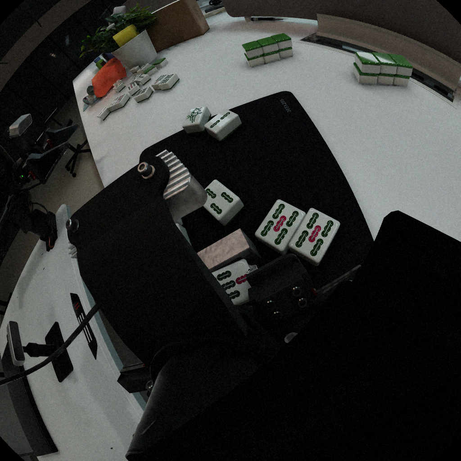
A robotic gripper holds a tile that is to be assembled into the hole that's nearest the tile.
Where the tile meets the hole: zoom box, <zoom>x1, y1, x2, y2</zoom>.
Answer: <zoom>180, 210, 280, 310</zoom>
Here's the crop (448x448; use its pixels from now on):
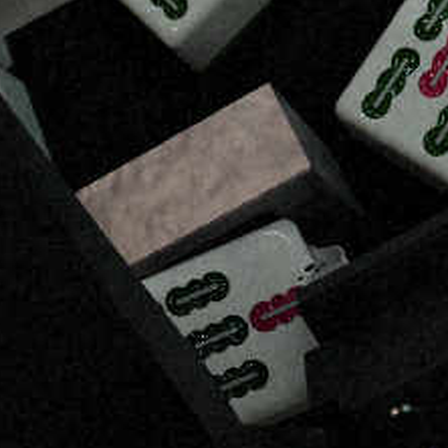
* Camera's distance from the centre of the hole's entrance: 19.5 cm
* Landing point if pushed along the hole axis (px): x=188, y=264
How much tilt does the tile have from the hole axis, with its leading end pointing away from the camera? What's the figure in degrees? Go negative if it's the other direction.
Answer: -1
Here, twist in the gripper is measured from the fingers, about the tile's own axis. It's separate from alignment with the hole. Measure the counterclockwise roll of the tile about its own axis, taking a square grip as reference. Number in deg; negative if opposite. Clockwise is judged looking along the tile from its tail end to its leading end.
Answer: -12
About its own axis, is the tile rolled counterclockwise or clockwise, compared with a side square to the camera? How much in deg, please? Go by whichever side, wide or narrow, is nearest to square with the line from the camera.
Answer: 4 degrees counterclockwise
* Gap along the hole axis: 1.9 mm
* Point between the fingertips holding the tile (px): x=229, y=333
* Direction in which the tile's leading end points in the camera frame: [-0.38, -0.81, 0.44]
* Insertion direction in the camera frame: [-0.38, -0.81, 0.45]
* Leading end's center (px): x=191, y=273
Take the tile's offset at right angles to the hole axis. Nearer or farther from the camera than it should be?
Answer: nearer
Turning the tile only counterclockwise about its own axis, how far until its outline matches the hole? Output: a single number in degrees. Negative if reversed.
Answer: 13
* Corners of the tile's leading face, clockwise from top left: x=76, y=304, x=289, y=211, x=296, y=243, x=105, y=326
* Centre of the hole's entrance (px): x=188, y=273
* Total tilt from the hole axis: 1 degree
